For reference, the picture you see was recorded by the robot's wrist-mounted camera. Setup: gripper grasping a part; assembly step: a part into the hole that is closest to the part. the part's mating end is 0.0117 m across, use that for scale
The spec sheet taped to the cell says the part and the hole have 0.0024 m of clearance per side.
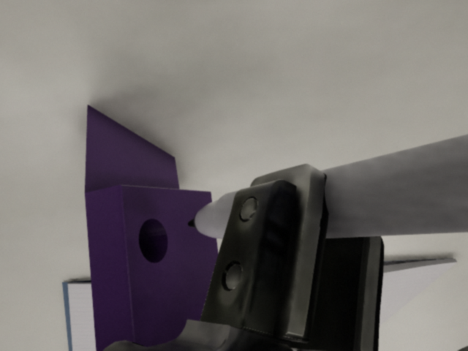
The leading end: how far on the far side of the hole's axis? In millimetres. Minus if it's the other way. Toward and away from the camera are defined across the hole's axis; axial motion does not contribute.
7
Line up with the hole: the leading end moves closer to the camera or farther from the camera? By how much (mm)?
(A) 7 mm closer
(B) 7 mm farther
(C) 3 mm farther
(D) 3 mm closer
A
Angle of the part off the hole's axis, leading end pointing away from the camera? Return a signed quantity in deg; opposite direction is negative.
25
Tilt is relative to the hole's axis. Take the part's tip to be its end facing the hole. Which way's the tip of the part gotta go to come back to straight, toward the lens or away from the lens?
Toward
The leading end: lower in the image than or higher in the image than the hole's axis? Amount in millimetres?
higher, 4 mm
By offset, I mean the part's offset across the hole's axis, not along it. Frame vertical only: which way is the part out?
Toward the top
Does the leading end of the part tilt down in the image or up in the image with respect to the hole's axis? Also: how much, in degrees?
up, 1°
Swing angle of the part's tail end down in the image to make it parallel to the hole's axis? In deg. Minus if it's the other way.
-1
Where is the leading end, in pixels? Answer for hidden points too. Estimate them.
(191,223)
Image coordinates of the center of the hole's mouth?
(153,240)
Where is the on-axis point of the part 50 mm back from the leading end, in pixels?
(281,210)
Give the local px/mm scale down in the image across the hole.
2.7
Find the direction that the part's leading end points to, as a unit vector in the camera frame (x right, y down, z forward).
[-0.58, 0.16, 0.80]
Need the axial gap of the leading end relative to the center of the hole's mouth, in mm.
13 mm
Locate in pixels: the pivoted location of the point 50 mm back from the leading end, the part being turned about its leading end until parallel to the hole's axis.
(319,202)
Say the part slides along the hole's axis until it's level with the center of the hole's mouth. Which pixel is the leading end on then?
(163,227)
